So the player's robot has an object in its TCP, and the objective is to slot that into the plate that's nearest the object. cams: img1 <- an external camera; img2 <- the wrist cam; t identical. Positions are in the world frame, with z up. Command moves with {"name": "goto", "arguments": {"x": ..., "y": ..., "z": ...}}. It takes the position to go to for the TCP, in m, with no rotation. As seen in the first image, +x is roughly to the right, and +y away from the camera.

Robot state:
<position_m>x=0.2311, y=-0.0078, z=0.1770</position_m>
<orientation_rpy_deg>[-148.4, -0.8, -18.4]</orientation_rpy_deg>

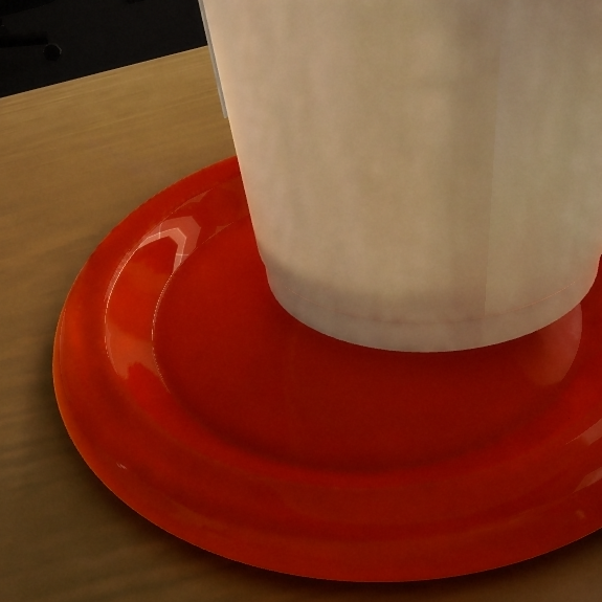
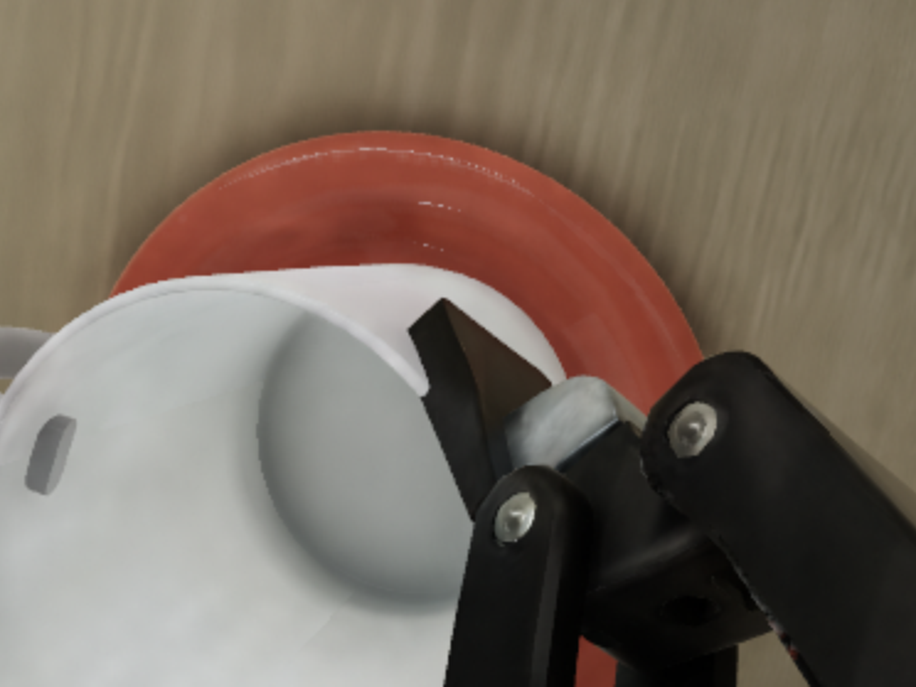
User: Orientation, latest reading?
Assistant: [-148.4, -0.8, -18.4]

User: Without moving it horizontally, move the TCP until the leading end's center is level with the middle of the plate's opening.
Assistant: {"name": "goto", "arguments": {"x": 0.2311, "y": -0.0078, "z": 0.1717}}
